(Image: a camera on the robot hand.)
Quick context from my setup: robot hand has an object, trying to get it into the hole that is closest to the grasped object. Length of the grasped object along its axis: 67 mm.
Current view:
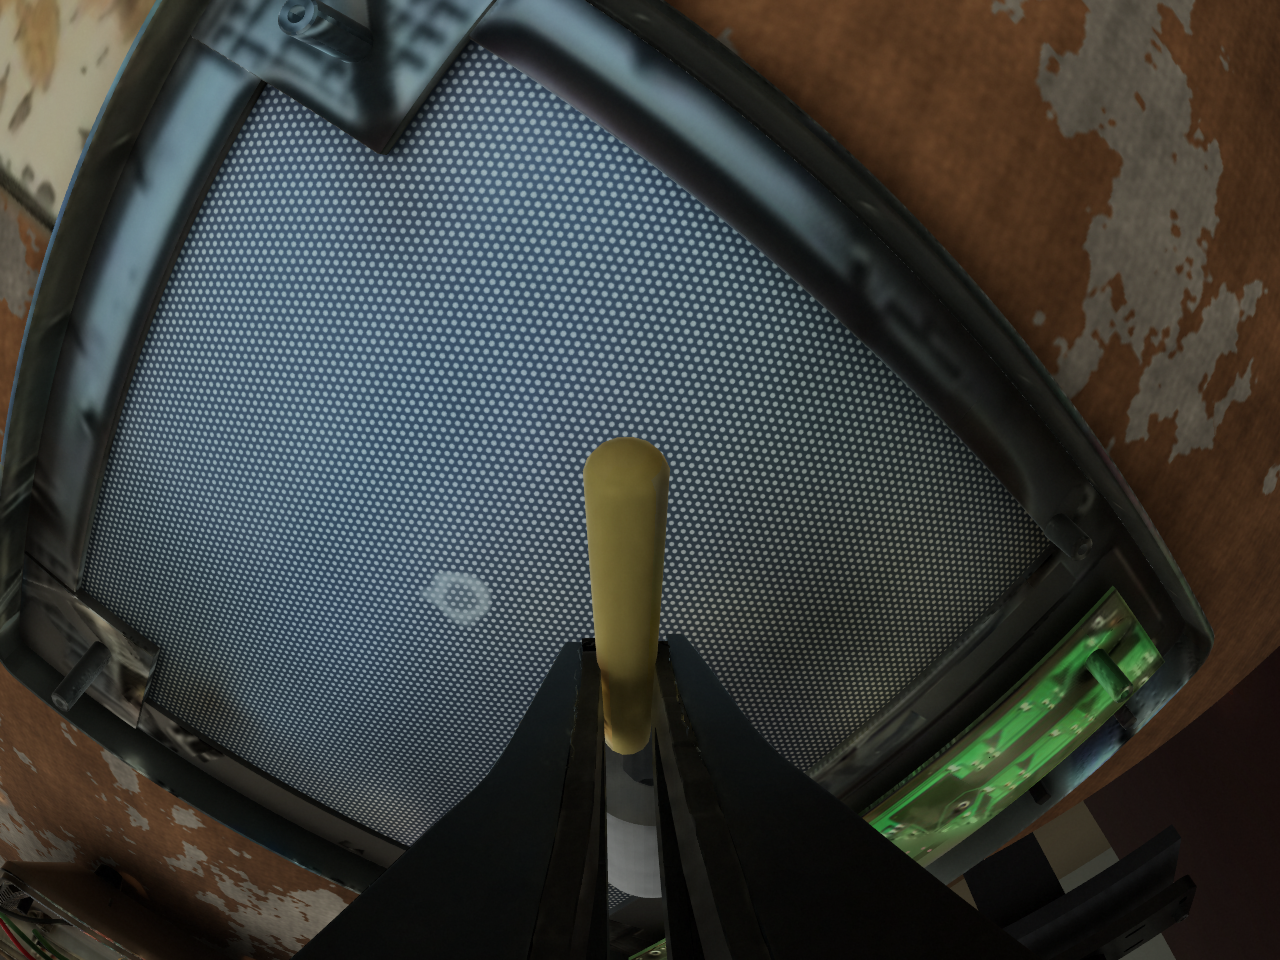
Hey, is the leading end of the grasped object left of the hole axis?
Yes
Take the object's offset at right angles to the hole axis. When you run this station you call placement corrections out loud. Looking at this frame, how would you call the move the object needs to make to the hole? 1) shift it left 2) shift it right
2
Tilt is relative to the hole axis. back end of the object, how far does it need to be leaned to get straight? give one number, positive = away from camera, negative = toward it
+8°
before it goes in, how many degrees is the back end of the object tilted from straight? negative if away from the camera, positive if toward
+8°
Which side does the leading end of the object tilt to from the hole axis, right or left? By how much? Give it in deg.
Left, 1 degree
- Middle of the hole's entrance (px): (654, 753)
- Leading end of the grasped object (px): (626, 737)
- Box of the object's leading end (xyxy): [605, 718, 648, 756]
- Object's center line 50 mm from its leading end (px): (626, 569)
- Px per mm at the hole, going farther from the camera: 4.8
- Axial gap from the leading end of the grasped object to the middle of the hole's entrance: 5.9 mm
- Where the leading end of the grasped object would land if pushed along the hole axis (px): (627, 753)
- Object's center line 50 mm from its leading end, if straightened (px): (618, 523)
